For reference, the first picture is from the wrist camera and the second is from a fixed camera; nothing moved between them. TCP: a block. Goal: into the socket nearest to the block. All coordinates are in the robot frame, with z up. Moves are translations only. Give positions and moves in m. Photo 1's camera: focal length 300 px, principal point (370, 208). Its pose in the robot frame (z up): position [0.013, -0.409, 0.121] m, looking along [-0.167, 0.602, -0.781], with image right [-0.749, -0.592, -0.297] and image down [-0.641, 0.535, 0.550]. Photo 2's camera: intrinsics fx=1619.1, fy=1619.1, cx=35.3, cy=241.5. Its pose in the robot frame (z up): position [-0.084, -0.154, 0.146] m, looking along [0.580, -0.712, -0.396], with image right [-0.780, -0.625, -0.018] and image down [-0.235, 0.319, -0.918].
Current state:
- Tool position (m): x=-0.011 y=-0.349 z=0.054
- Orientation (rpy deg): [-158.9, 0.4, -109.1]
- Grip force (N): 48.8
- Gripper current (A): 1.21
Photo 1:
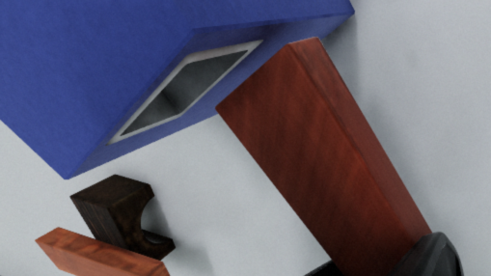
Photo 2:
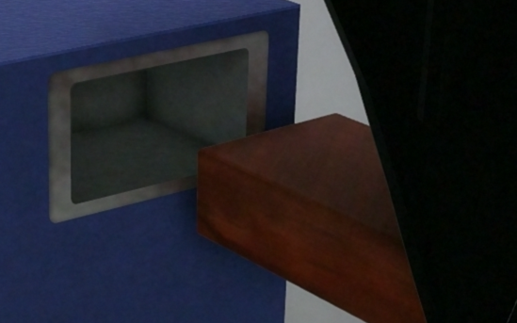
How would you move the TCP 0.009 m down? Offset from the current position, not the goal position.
x=0.000 y=0.000 z=-0.009
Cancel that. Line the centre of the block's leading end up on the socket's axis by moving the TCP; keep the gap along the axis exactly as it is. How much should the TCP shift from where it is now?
x=0.006 y=0.016 z=0.010
